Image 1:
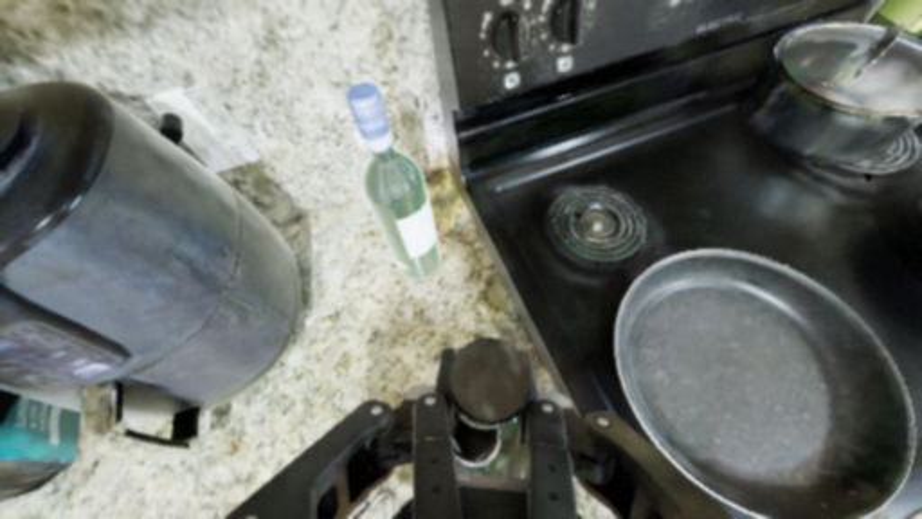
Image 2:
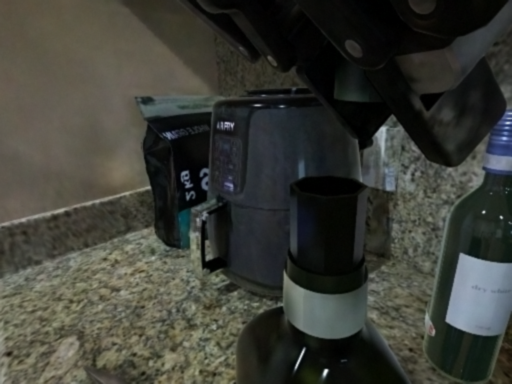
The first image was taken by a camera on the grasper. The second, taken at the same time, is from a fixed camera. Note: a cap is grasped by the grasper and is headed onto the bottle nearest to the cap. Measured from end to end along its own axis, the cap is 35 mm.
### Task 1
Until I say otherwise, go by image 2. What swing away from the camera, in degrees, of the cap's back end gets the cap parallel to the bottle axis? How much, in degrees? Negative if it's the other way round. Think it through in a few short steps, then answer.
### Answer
If it were straight, the cap would be seen about 88° from end-on
It's seen about 85° from end-on
Its back end leans 88 - 85 = 3° nearer to the camera, so its bottom points further from the camera
So: 3
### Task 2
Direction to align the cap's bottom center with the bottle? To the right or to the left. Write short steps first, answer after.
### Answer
Bottom at (387,96), bottle at (327,185)
Gap along the axis ≈ 27.4 mm
Pushed straight on, it lands at (378,184)
Its miss has a component of 50.7 px to the right
Scale that way ≈ 3.17 px/mm
Offset = 50.7 / 3.17 = 16.0 mm
So: Left
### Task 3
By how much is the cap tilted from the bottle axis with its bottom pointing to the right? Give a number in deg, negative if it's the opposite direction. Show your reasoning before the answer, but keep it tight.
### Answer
Bottom at (387,96)
10 mm back along its center line: (391,59)
If it were straight, that would be at (390,60)
The difference has a component of 0.8 px to the right
At about 3.85 px/mm, that's 0.8 / 3.85 = 0.2 mm
Its back end leans asin(0.2 / 10) = 1° that way, so its bottom points to the left
So: -1
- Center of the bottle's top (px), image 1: (471,431)
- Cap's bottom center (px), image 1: (485,391)
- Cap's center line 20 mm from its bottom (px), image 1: (487,384)
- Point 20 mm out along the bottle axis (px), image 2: (330,124)
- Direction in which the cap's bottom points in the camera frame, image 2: [0.04, 0.92, 0.38]
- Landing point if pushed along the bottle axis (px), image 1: (485,400)
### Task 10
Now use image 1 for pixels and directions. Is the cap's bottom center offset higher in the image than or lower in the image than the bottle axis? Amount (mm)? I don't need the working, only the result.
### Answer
Higher, 14.6 mm
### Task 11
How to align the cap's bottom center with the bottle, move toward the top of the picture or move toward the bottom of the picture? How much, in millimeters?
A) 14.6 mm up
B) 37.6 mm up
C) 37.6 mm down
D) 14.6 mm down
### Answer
D
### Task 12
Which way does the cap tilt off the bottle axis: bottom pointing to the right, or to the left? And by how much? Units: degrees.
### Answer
Left, 3 deg
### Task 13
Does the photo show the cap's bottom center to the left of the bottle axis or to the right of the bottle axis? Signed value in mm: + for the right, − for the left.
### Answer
7.5
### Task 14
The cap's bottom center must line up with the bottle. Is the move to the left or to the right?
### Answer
Left
